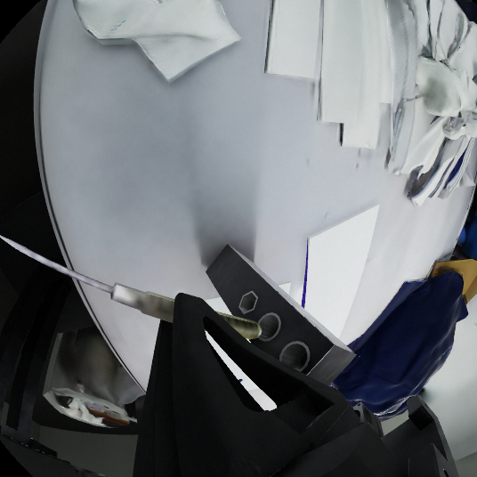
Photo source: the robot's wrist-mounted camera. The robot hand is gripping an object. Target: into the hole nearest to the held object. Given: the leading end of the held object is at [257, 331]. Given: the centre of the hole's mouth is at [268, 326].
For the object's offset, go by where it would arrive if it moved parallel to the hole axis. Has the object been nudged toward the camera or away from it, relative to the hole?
Away from it
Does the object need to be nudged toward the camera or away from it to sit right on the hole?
Toward it
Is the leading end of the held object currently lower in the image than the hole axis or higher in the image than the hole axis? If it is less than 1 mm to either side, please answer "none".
lower
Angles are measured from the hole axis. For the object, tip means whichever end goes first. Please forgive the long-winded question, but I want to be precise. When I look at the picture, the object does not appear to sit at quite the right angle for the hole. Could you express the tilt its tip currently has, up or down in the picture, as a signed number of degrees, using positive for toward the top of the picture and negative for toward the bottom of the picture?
+7.4°
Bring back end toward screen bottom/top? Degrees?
Toward screen top, 7.4°
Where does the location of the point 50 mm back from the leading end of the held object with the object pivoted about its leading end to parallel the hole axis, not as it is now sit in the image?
[190, 300]
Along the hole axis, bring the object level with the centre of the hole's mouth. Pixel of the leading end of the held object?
[258, 331]
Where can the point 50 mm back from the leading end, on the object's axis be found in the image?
[188, 315]
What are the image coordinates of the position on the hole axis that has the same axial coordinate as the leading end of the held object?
[266, 326]
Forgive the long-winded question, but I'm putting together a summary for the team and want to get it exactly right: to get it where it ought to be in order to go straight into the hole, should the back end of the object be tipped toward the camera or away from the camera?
Away
